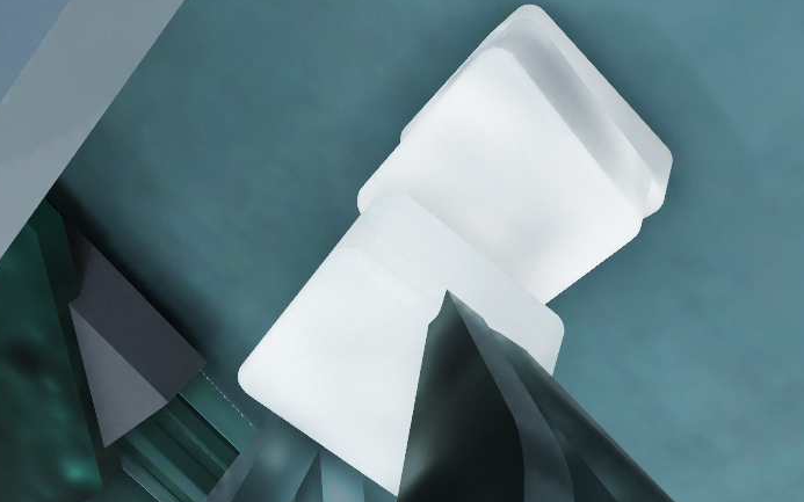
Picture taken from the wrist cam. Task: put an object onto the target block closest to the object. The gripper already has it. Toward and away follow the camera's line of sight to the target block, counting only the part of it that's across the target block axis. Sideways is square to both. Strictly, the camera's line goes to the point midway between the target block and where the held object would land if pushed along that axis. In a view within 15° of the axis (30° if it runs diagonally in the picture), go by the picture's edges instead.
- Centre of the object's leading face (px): [419, 320]

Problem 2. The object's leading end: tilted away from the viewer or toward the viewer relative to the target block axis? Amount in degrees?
1° toward
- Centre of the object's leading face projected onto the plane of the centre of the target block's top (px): [431, 302]

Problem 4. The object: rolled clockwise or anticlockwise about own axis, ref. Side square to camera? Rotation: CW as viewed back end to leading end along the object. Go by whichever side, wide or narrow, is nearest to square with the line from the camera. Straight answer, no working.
Clockwise

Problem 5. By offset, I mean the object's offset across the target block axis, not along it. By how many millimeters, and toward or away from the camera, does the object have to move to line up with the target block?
23 mm toward the camera.

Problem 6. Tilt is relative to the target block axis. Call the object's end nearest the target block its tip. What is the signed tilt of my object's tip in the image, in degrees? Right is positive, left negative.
-2°

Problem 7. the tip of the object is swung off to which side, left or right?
left
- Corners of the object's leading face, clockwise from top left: [387, 175], [574, 325], [444, 437], [281, 316]
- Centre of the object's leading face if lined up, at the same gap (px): [480, 229]

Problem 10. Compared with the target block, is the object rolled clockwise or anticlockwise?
Anticlockwise

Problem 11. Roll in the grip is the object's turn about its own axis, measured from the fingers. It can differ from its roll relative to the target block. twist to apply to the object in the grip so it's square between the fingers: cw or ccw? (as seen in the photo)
cw
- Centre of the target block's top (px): [490, 212]
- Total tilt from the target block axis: 3°
